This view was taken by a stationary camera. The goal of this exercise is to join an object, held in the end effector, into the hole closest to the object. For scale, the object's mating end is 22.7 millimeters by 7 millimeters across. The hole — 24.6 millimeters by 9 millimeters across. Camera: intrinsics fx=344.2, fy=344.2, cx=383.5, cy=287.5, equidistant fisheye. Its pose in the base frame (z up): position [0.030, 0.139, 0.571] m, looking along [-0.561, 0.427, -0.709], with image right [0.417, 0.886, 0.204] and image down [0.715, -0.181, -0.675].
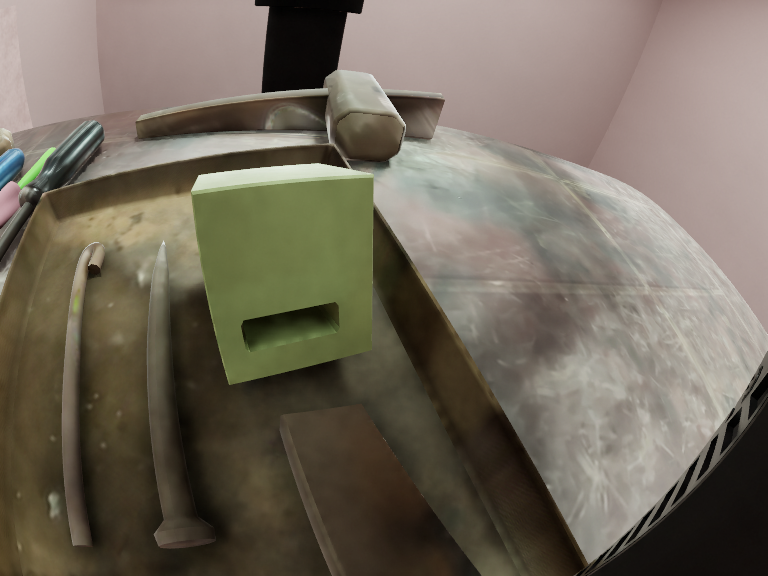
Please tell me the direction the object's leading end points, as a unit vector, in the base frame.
[-0.92, 0.04, -0.39]

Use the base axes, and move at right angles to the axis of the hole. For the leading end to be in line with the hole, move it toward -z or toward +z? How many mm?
+z, 19 mm

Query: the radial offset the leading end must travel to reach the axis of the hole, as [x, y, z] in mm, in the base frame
[-8.5, -1.8, 19.0]

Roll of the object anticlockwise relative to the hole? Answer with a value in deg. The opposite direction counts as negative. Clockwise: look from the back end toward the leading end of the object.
-12

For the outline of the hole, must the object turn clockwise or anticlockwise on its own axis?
anticlockwise

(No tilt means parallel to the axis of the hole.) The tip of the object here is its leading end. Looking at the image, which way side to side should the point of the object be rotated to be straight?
Left

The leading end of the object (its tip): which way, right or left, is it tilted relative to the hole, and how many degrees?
Right, 2°

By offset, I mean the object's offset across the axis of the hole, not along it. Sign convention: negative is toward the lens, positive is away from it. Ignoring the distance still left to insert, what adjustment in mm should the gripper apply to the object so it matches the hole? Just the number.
-21

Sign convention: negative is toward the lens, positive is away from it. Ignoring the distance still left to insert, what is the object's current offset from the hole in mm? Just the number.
21

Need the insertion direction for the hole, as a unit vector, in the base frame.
[-0.91, 0.00, -0.41]
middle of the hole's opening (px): (292, 327)
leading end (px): (321, 416)
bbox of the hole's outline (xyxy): [240, 301, 339, 353]
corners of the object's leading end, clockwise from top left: (279, 409), (362, 401), (358, 420), (278, 429)
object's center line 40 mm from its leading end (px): (391, 554)
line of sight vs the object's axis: 48°
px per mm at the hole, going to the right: 4.1
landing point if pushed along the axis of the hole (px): (307, 389)
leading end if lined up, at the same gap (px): (305, 351)
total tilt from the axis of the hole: 2°
